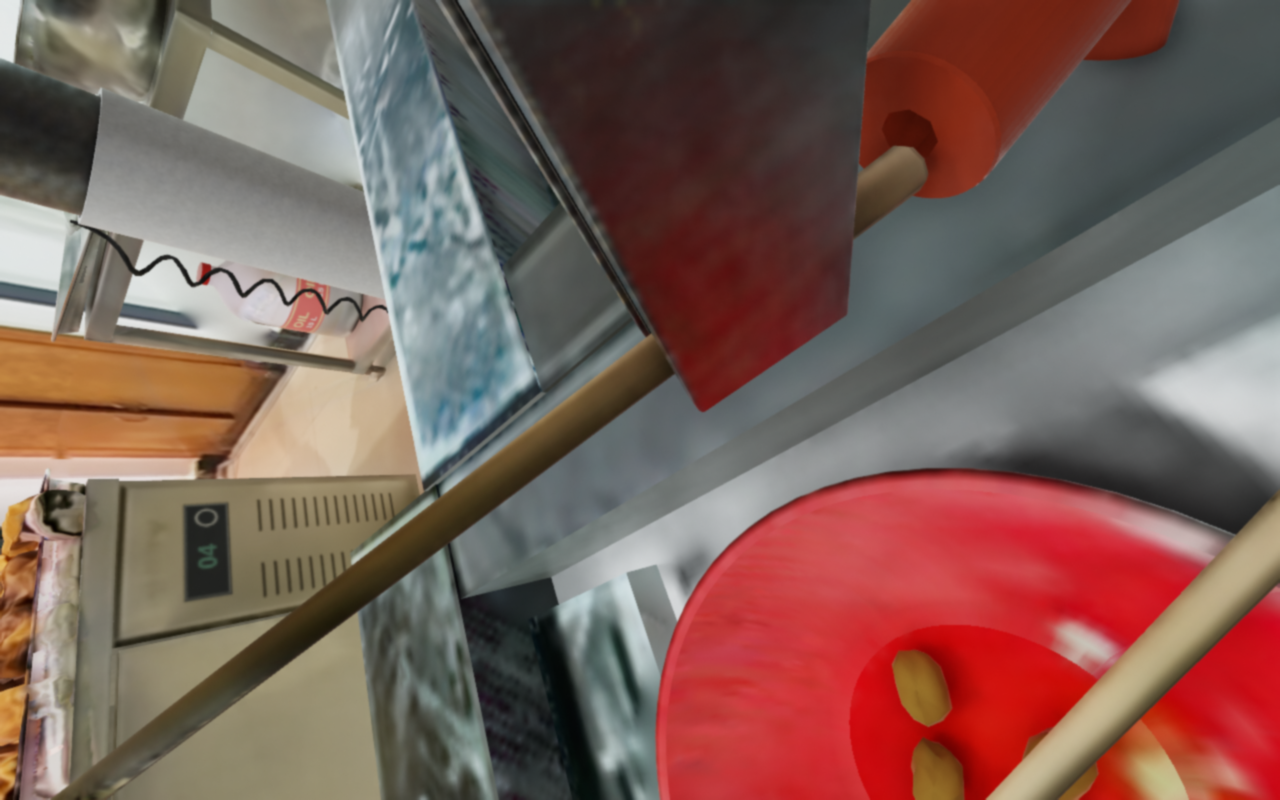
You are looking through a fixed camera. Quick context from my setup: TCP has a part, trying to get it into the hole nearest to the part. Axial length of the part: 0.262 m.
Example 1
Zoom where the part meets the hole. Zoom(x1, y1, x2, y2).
zoom(840, 50, 1030, 240)
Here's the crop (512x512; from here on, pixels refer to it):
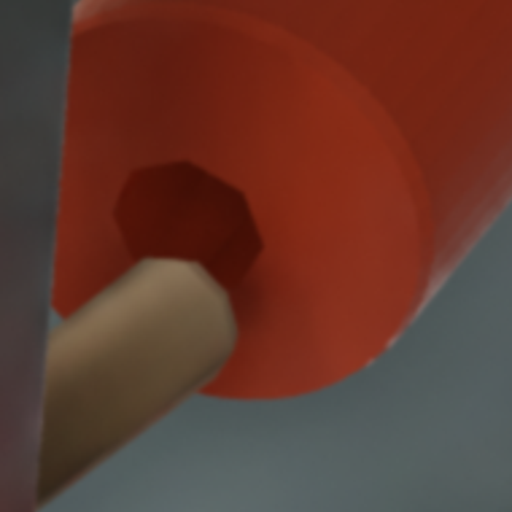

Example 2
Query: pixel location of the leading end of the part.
(201, 302)

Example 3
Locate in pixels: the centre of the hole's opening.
(185, 229)

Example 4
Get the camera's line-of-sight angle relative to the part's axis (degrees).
61°

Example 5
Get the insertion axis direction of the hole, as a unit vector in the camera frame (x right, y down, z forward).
[0.64, -0.77, 0.03]

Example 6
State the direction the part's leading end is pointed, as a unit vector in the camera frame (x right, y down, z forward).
[0.79, -0.60, -0.11]

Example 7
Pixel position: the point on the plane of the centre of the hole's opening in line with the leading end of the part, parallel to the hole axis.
(232, 264)

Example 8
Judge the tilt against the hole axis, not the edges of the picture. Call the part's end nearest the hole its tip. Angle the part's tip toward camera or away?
away

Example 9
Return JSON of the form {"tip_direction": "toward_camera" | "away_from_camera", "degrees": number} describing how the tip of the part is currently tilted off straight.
{"tip_direction": "toward_camera", "degrees": 7}

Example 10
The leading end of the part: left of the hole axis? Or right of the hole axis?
Right

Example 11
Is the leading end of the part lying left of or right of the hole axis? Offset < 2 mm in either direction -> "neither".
Right

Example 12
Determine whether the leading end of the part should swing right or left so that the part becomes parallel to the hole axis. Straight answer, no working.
Left

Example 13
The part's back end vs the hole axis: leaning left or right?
Left
